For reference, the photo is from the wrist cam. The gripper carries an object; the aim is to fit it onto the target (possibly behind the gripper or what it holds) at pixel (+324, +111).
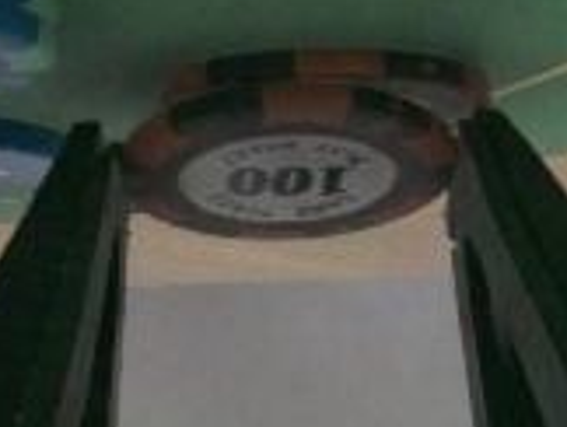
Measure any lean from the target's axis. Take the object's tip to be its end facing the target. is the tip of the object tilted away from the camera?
yes

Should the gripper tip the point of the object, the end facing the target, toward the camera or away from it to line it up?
Toward the camera

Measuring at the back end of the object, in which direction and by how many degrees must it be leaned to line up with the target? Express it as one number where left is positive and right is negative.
+2°

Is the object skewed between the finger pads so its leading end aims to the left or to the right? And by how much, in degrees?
Can't tell exactly from this view: probably between 26° left and 4° right. I'd look again from closer, or from another side.
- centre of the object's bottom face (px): (286, 155)
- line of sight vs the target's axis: 79°
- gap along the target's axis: 5 mm
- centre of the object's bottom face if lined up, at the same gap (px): (326, 155)
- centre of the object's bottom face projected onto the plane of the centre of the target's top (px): (285, 111)
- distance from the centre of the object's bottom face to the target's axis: 5 mm
